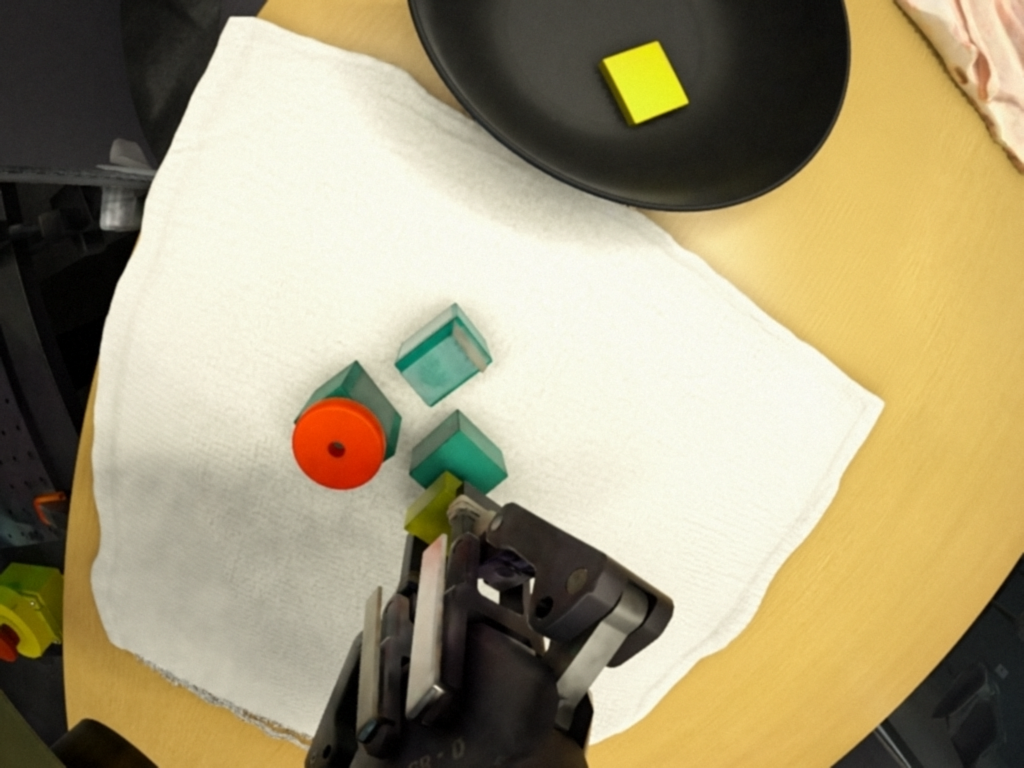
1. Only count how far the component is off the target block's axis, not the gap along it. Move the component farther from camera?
No

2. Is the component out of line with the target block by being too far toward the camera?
No

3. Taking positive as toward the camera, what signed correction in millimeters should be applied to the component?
+11.2 mm

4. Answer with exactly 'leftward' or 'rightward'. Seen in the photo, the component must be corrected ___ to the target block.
rightward

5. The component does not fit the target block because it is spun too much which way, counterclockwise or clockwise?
counterclockwise

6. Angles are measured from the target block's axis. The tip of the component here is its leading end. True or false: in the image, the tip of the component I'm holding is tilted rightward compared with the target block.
True

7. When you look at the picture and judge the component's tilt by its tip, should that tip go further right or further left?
The tip should go further left.
